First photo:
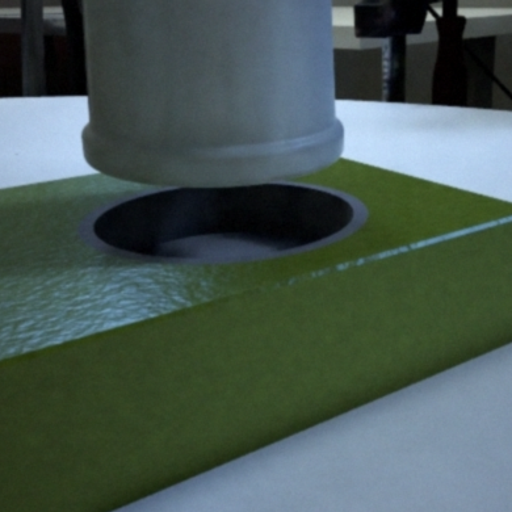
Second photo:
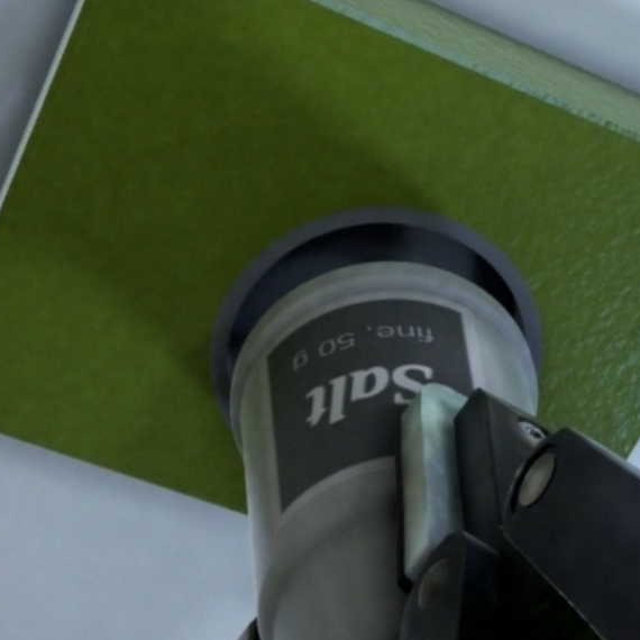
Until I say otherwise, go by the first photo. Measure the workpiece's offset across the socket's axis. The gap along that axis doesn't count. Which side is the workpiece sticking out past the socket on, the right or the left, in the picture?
left
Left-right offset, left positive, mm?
1 mm
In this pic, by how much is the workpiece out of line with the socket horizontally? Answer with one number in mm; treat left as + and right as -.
+1 mm
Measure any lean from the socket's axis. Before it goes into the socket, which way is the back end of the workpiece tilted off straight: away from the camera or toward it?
The back end is tilted 2° toward the camera.
